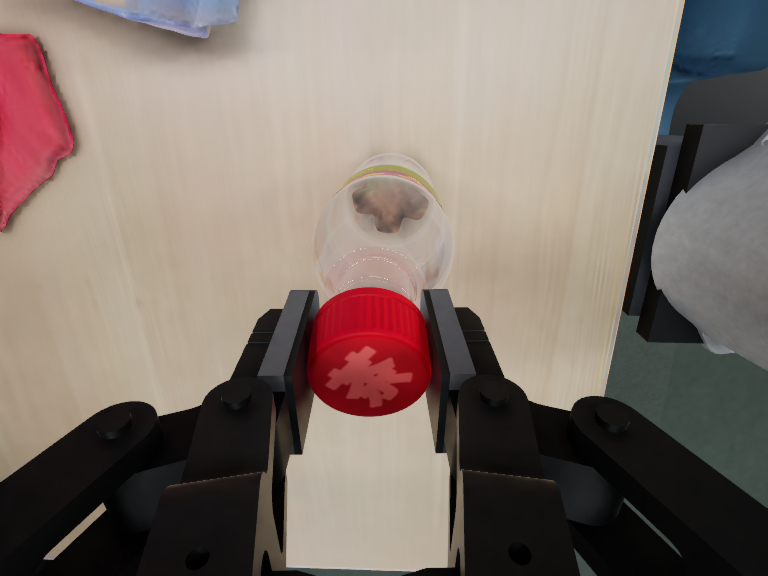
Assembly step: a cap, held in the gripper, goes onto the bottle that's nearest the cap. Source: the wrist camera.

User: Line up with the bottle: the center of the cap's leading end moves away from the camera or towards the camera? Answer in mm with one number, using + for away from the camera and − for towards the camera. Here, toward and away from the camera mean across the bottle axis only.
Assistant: 0.8

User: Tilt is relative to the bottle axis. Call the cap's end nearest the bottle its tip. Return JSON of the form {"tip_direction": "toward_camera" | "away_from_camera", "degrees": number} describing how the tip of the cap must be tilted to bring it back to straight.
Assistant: {"tip_direction": "away_from_camera", "degrees": 13.1}

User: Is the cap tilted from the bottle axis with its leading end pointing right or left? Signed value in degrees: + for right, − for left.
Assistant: -5.5

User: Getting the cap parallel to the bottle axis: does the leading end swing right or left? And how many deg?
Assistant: 5.5° right
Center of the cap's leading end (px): [369, 332]
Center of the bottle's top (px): [372, 316]
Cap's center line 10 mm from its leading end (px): [369, 360]
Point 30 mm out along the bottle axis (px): [362, 375]
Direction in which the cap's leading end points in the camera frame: [-0.02, -0.58, 0.82]
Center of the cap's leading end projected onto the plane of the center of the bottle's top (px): [372, 314]
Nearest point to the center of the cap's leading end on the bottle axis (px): [369, 335]
